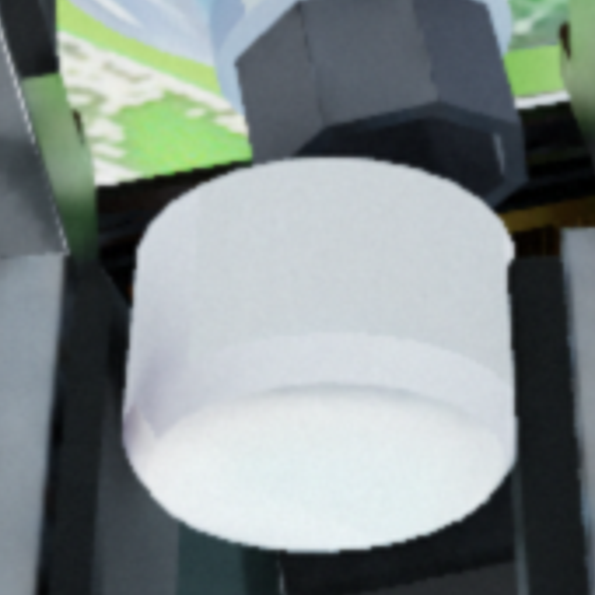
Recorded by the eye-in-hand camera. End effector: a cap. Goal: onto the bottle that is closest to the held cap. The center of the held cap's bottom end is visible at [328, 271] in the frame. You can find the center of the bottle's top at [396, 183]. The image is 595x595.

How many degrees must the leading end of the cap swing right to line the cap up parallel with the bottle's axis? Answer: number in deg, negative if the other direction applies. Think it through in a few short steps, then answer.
Leading end at [328, 271]
10 mm back along its center line: [327, 424]
If it were straight, that would be at [359, 427]
The difference has a component of 29.5 px left
At about 18.37 px/mm, that's 29.5 / 18.37 = 1.6 mm
Its rear end leans asin(1.6 / 10) = 9° that way, so its leading end points right
So: -9

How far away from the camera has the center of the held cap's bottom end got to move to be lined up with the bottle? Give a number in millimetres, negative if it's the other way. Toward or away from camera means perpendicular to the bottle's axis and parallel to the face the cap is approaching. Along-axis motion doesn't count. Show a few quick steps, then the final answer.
Leading end at [328, 271], bottle at [396, 183]
Gap along the axis ≈ 5.1 mm
Pushed straight on, it lands at [313, 197]
Its miss has a component of 4.4 px closer to the camera
Scale that way ≈ 8.52 px/mm
Offset = 4.4 / 8.52 = 0.5 mm
So: 0.5

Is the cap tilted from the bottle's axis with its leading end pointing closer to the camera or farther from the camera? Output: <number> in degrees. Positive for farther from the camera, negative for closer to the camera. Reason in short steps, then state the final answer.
If it were straight, the cap would be seen about 61° from end-on
It's seen about 56° from end-on
Its rear end leans 61 - 56 = 5° closer to the camera, so its leading end points farther from the camera
So: 5
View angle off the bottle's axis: 59°
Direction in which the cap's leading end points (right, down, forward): [-0.08, -0.76, 0.64]
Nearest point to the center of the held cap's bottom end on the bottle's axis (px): [413, 256]
